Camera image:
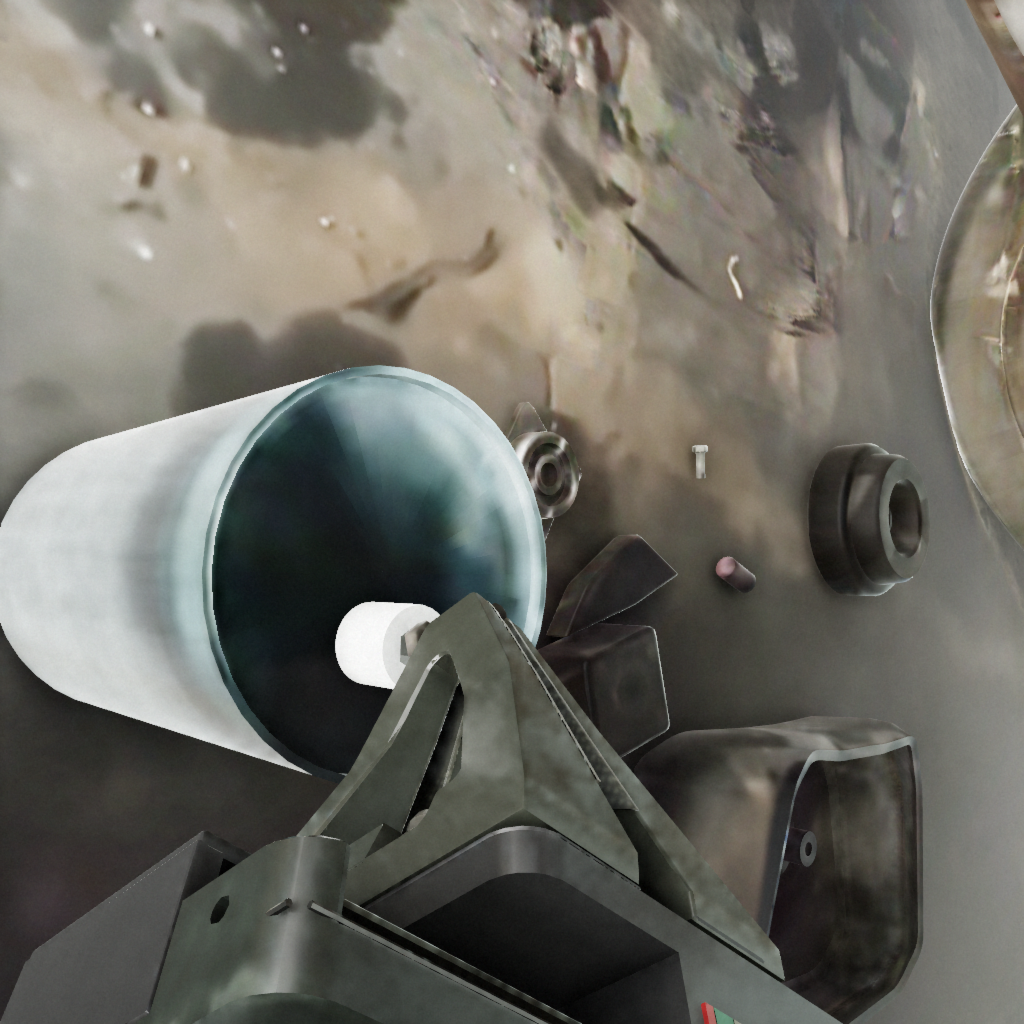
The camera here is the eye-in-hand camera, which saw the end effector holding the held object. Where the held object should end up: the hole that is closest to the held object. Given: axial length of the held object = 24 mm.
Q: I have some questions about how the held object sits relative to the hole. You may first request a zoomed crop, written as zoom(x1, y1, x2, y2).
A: zoom(340, 600, 450, 710)
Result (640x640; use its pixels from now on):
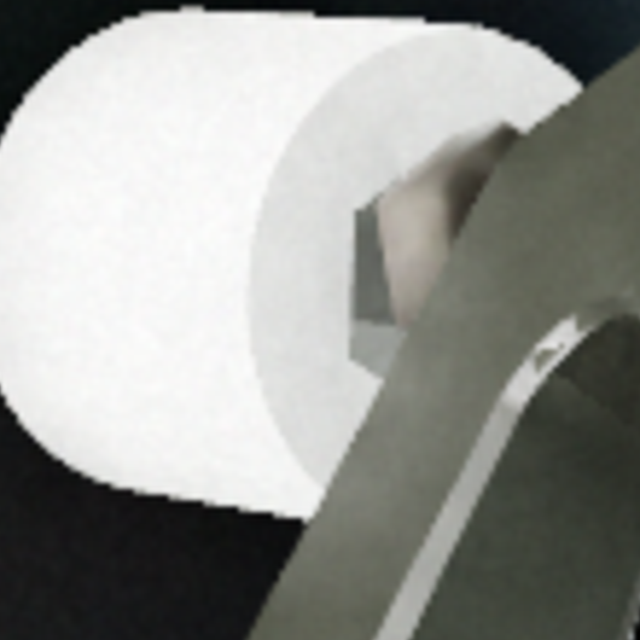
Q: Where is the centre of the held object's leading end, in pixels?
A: [462, 264]
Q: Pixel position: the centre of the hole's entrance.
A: [450, 279]
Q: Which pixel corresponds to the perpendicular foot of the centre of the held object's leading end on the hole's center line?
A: [504, 285]
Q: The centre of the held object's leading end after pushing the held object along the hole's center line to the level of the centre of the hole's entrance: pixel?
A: [408, 259]
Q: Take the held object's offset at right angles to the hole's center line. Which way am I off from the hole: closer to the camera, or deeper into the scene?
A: Closer to the camera.
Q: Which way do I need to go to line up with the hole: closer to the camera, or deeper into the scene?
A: Deeper into the scene.
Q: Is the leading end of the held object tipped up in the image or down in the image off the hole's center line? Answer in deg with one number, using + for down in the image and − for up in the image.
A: +18
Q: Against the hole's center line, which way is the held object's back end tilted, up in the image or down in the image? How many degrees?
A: up, 18 deg
